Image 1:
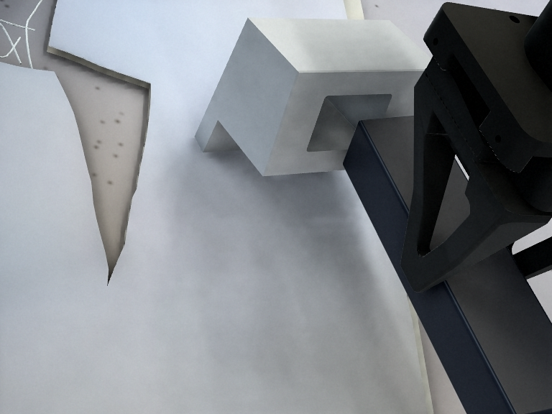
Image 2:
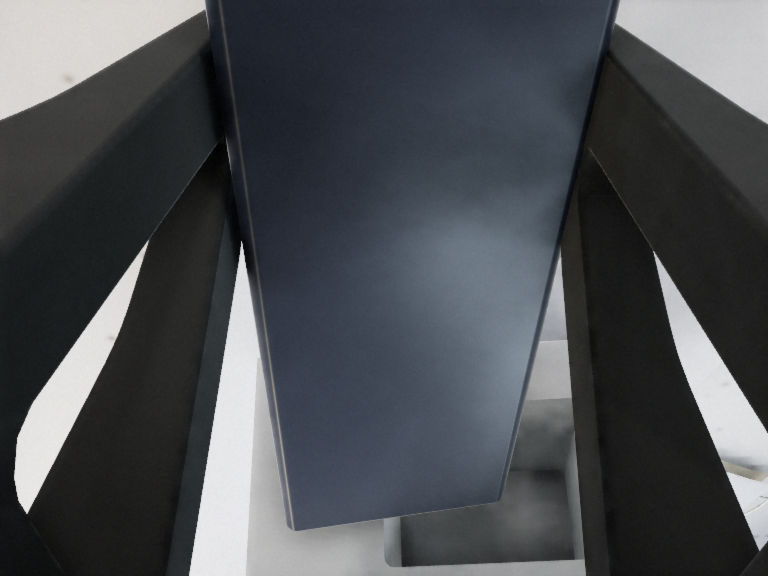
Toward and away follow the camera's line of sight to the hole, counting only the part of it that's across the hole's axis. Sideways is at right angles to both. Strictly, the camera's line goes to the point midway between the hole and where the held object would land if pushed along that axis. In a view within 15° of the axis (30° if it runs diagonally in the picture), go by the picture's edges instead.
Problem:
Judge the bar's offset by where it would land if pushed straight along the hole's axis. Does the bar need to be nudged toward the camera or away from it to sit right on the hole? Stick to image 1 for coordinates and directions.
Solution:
Toward it
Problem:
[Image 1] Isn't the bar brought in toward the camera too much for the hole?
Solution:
No
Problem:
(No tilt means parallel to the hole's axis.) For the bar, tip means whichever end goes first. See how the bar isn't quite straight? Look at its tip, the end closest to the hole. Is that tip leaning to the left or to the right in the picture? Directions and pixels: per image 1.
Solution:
Right
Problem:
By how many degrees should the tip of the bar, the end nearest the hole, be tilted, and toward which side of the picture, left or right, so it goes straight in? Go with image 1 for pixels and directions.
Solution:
12° to the left
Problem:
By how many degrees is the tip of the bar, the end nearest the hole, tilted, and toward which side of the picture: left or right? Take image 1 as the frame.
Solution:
12° to the right
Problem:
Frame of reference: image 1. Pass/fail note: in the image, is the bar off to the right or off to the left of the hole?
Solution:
Off to the right
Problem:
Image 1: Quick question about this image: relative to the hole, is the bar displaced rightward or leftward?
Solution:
It's displaced rightward.
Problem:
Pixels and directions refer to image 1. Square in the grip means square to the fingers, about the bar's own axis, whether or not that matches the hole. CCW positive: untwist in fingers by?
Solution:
-11°
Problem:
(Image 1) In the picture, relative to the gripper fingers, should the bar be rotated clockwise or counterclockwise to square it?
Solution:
It should be rotated clockwise.
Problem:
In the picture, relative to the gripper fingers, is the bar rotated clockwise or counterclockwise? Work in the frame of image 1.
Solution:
It's rotated counterclockwise.
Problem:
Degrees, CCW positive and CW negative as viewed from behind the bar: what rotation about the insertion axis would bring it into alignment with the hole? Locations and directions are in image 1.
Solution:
-9°
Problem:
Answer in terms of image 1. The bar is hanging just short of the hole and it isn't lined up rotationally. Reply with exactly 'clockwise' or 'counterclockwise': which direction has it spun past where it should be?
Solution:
counterclockwise
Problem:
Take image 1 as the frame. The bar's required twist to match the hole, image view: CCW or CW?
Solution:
CW
